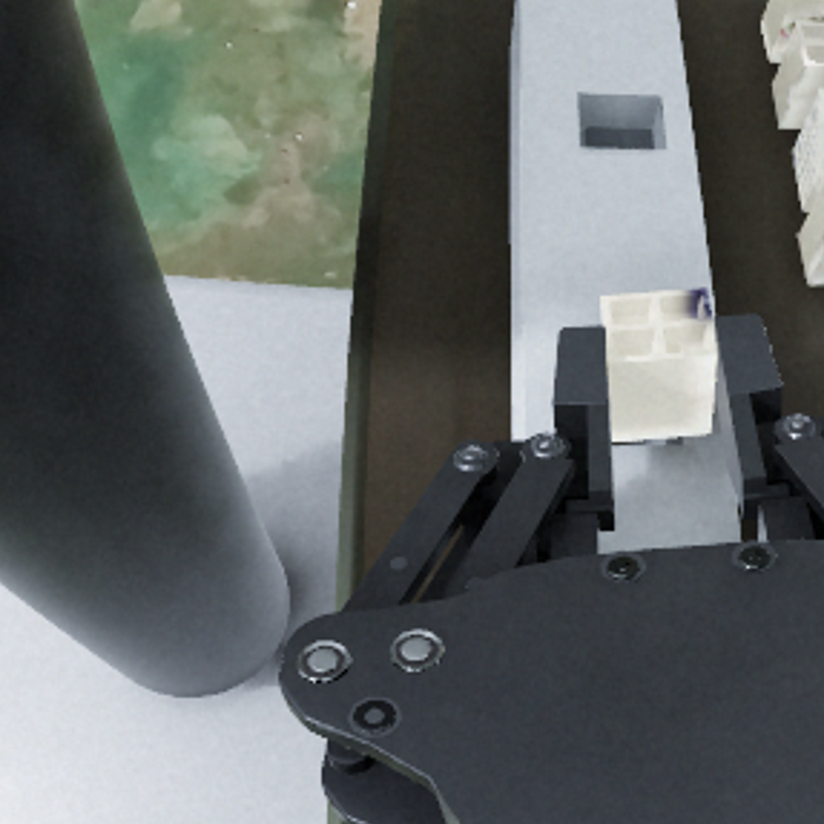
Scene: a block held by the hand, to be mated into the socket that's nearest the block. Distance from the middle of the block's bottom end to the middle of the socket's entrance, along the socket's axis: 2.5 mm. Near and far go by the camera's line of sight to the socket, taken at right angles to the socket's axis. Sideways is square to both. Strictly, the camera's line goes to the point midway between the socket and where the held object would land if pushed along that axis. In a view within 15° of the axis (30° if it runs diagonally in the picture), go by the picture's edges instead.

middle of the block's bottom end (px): (655, 405)
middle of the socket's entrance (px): (644, 408)
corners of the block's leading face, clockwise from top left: (602, 378), (700, 370), (710, 433), (608, 442)
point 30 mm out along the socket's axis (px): (675, 335)
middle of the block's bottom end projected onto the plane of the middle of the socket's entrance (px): (653, 411)
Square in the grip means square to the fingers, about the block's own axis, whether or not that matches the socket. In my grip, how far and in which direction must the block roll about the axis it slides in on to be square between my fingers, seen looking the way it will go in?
3° clockwise
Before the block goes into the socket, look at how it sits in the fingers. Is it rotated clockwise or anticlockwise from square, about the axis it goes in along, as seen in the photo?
It's rotated anticlockwise from square.
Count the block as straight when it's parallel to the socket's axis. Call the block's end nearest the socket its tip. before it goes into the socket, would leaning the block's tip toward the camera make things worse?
yes
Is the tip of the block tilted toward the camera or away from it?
toward
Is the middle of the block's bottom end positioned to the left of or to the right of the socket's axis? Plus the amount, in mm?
right, 1.6 mm
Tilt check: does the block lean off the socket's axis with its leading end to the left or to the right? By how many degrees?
right, 11°
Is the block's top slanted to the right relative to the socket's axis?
no
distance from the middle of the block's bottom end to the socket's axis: 1.7 mm
